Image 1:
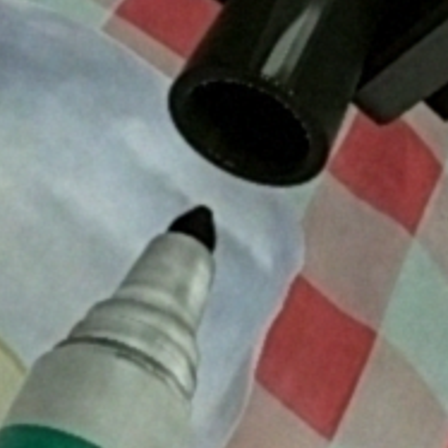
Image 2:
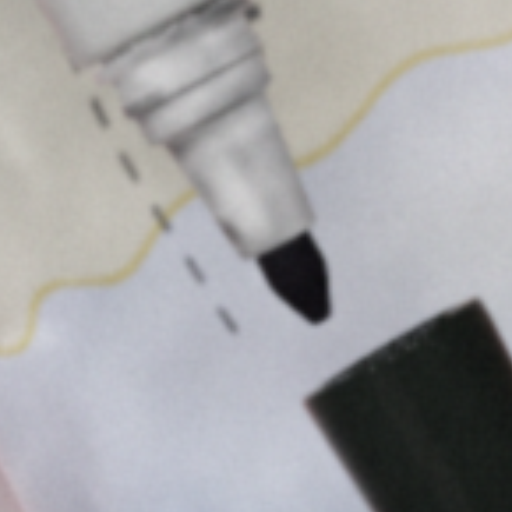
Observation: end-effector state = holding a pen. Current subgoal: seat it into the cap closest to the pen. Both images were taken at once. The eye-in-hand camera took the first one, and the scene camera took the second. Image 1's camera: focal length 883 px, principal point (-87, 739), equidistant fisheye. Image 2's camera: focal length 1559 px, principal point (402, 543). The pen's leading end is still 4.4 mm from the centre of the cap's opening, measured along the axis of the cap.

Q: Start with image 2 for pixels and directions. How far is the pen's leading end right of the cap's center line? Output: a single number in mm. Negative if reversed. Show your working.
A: Leading end at (322, 320), cap at (388, 347)
Gap along the axis ≈ 4.4 mm
Pushed straight in, it lands at (349, 365)
Its miss has a component of 43.1 px left
Scale that way ≈ 12.2 px/mm
Offset = 43.1 / 12.2 = 3.5 mm
So: -3.5
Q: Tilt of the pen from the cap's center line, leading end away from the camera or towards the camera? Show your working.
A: If it were straight, the pen would be seen about 90° from end-on
It's seen about 80° from end-on
Its rear end leans 90 - 80 = 10° towards the camera, so its leading end points away from the camera
So: Away
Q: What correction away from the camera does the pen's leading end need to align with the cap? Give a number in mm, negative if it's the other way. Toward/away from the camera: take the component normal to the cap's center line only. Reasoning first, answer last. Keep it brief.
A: Image 2: leading end at (322, 320), cap at (388, 347)
Image 1: leading end at (204, 210), cap at (245, 130)
Let g be the gap along the axis, d the offset away from image 2's camera, and s the offset to the right in image 2
s ≈ -3.5 mm
In image 2 it looks 4.8 mm out along the axis: 1.0 g + 0.04 d = 4.8
In image 1 it looks 9.8 mm out along the axis: 0.76 g + 0.6 d - 0.23 s = 9.8
Solving: g = 4.4 mm, d = 9.4 mm
So: -9.4
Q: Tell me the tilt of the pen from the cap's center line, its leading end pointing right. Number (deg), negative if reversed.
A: -2
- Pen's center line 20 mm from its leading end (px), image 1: (139, 347)
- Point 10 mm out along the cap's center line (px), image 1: (209, 201)
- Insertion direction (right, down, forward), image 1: [0.46, -0.88, -0.08]
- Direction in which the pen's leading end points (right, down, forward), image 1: [0.45, -0.89, 0.09]
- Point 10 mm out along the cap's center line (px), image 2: (323, 236)
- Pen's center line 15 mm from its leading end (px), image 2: (236, 158)
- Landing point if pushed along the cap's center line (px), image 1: (219, 181)
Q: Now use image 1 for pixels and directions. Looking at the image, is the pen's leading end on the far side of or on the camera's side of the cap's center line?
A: Far side
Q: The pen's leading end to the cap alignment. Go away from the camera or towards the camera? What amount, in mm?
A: 9.9 mm towards
